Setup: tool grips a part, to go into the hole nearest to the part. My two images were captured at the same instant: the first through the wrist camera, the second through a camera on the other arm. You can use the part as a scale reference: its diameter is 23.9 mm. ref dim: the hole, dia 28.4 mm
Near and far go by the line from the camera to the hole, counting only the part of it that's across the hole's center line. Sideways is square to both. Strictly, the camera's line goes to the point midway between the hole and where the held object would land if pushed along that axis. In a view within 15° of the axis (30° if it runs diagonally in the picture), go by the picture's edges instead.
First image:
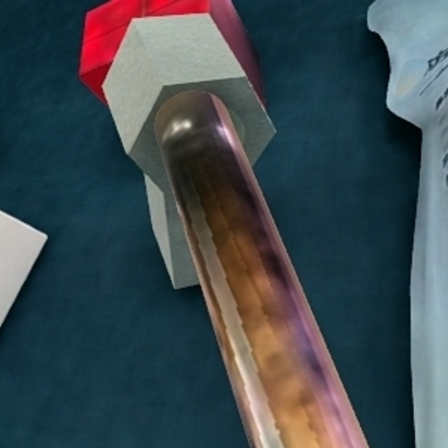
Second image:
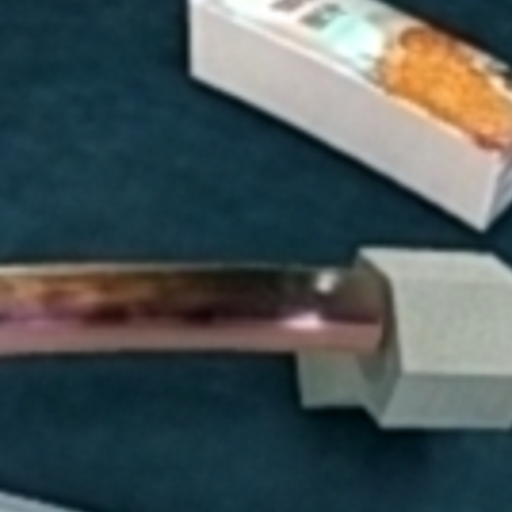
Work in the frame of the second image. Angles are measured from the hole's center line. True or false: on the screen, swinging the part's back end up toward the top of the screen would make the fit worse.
True
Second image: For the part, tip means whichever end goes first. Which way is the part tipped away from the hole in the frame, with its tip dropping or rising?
dropping
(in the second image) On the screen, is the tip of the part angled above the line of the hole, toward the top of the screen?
No
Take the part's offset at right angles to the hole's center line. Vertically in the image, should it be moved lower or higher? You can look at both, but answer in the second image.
Lower
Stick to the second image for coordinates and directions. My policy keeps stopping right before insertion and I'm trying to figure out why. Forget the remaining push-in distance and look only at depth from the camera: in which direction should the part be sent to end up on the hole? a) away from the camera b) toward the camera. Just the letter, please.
a
